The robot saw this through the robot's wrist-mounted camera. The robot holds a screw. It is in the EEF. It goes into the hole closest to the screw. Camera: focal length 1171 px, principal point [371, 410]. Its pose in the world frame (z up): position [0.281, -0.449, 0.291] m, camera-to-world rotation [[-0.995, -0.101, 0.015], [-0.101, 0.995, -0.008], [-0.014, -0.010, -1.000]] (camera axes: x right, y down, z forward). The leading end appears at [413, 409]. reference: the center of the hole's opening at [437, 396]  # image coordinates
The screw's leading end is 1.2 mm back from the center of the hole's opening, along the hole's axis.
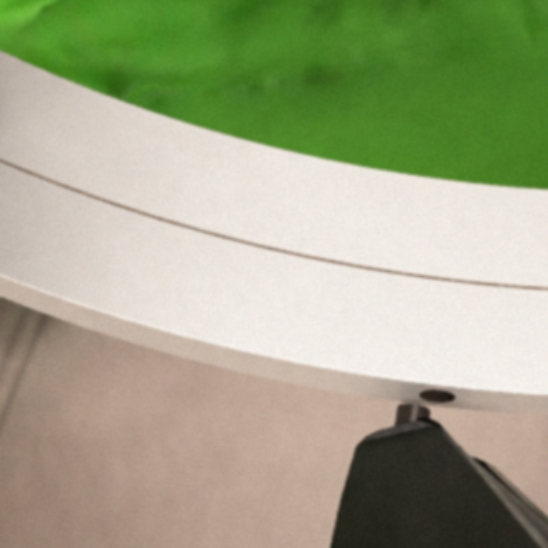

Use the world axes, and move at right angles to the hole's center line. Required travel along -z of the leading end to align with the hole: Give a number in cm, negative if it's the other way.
-0.2

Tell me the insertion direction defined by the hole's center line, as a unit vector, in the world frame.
[0.00, -0.95, -0.32]

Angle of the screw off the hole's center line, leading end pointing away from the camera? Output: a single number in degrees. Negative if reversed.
0

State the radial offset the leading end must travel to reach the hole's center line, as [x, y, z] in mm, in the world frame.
[-2.7, -0.7, 2.1]

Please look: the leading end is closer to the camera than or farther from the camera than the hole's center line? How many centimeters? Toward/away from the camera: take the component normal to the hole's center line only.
Farther, 0.2 cm

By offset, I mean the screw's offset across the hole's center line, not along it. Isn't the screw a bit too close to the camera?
No
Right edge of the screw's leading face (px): [430, 411]
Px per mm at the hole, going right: 8.2
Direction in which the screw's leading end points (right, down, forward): [0.13, -0.94, 0.32]
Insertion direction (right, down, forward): [0.10, -0.94, 0.33]
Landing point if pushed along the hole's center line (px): [414, 400]
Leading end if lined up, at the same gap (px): [436, 405]
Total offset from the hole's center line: 0.3 cm
